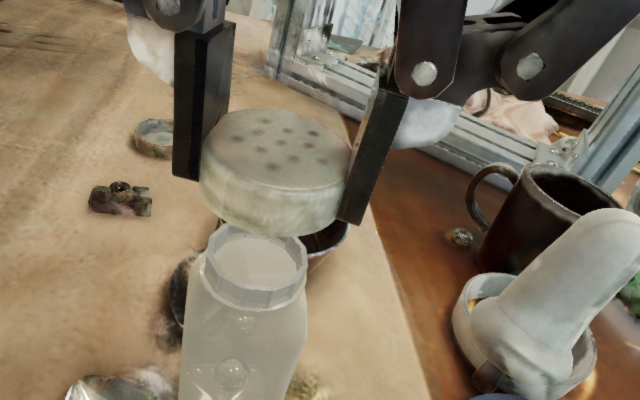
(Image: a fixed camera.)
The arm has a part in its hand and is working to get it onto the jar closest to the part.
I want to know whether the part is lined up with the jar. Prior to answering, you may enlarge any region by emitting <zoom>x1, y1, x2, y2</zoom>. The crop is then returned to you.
<zoom>90, 90, 400, 400</zoom>
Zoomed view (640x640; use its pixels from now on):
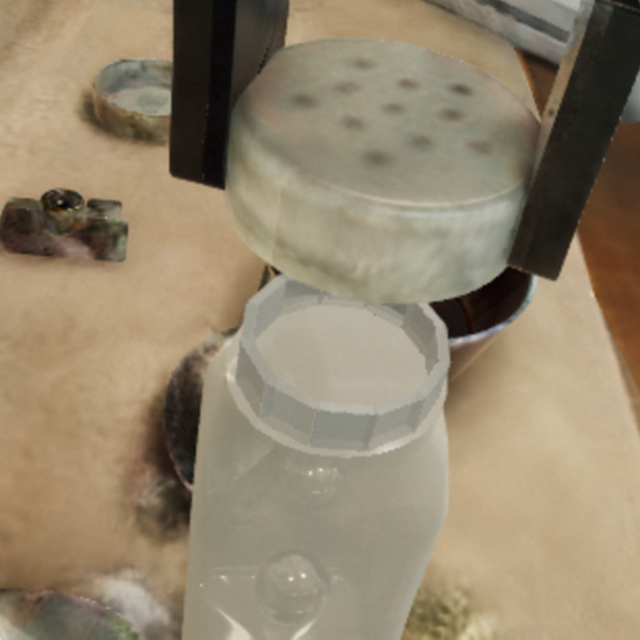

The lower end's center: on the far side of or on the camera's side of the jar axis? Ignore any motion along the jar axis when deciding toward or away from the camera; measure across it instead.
Camera's side

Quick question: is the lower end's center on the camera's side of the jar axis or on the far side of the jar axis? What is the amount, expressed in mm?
8 mm to the camera's side
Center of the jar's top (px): [348, 332]
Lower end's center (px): [376, 207]
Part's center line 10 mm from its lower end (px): [389, 147]
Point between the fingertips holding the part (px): [379, 200]
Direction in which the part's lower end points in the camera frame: [-0.23, 0.77, 0.59]
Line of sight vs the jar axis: 46.4°
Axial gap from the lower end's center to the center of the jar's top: 32 mm
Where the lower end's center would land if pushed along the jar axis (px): [339, 366]
